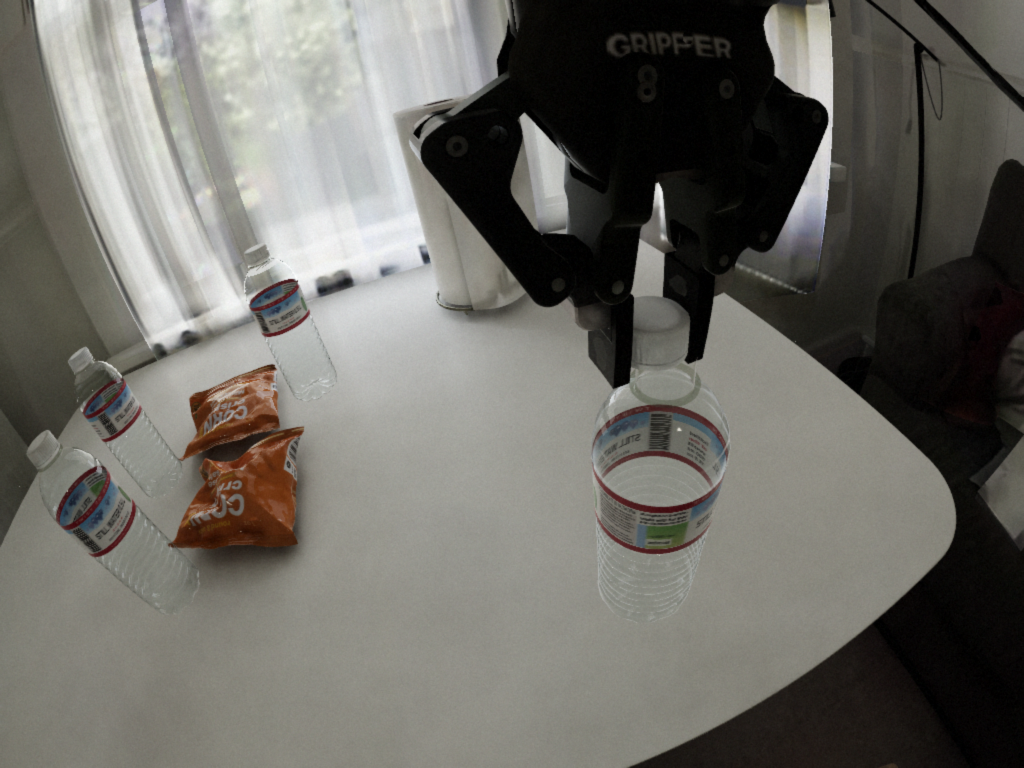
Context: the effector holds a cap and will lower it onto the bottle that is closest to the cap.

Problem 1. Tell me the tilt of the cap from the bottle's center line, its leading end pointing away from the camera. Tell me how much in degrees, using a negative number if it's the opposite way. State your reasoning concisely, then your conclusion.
If it were straight, the cap would be seen about 56° from end-on
It's seen about 54° from end-on
Its top leans 56 - 54 = 2° nearer to the camera, so its leading end points further from the camera
Answer: 2
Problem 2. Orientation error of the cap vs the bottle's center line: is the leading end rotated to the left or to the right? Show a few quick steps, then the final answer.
Leading end at (650, 347)
10 mm back along its center line: (651, 324)
If it were straight, that would be at (650, 324)
The difference has a component of 1.0 px to the right
At about 2.73 px/mm, that's 1.0 / 2.73 = 0.4 mm
Its top leans asin(0.4 / 10) = 2° that way, so its leading end points to the left
Answer: left
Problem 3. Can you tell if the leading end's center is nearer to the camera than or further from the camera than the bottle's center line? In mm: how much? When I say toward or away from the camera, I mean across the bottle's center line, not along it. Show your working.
Leading end at (650, 347), bottle at (665, 380)
Gap along the axis ≈ 18.6 mm
Pushed straight on, it lands at (649, 385)
Its miss has a component of 6.0 px nearer to the camera
Scale that way ≈ 1.56 px/mm
Offset = 6.0 / 1.56 = 3.8 mm
Answer: 3.8 mm nearer
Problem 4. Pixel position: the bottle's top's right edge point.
(701, 382)
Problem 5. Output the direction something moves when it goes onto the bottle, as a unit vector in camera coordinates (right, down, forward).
[0.16, 0.78, 0.61]
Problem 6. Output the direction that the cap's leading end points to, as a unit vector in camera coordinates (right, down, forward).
[0.14, 0.76, 0.64]
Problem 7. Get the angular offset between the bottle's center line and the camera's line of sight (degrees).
52
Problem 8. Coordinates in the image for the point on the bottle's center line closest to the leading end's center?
(666, 342)
